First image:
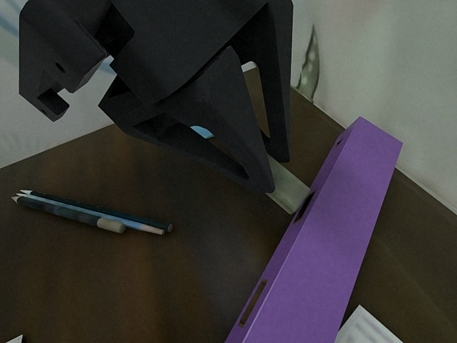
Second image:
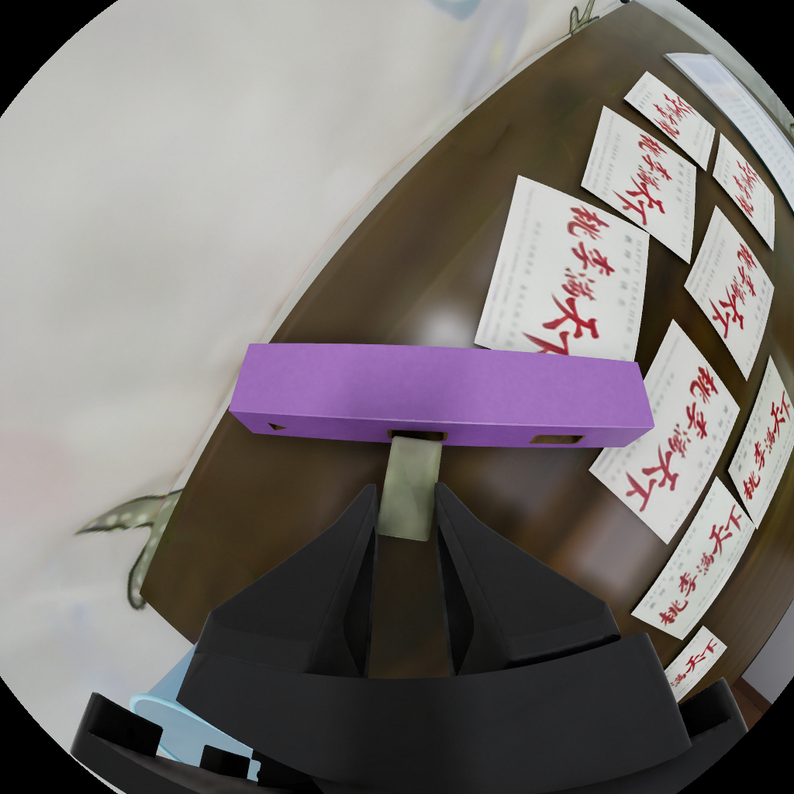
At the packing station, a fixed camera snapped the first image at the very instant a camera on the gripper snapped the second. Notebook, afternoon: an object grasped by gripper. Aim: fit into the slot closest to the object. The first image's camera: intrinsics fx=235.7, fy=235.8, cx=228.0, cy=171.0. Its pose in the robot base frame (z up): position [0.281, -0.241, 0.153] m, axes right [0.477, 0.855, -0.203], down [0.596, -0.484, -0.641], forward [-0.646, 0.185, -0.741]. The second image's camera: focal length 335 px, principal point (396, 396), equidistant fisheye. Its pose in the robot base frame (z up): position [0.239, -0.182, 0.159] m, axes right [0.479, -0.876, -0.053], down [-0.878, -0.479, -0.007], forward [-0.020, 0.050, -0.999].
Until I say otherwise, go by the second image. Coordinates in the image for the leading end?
(417, 441)

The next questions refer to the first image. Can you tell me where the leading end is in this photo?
(301, 202)

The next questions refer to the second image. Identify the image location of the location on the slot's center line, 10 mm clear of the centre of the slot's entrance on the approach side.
(416, 460)

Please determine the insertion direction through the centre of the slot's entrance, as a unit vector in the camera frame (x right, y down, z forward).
[0.06, -0.89, 0.45]

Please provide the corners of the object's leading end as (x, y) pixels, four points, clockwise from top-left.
(393, 434), (442, 441), (441, 447), (394, 441)

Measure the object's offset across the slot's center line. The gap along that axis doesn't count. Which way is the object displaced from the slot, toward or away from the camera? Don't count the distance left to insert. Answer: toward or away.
toward

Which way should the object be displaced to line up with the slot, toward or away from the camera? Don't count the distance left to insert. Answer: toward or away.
away

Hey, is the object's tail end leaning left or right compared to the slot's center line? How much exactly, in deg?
Left, 6°

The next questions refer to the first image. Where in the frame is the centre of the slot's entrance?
(304, 207)

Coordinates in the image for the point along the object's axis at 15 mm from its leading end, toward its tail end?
(280, 185)

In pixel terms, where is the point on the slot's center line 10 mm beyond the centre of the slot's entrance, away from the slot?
(289, 196)

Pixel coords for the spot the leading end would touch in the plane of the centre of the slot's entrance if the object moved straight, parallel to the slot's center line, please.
(306, 205)

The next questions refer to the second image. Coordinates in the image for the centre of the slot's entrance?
(417, 435)

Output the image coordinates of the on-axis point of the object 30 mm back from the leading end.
(404, 520)

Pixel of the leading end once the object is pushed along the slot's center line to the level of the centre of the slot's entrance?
(418, 433)
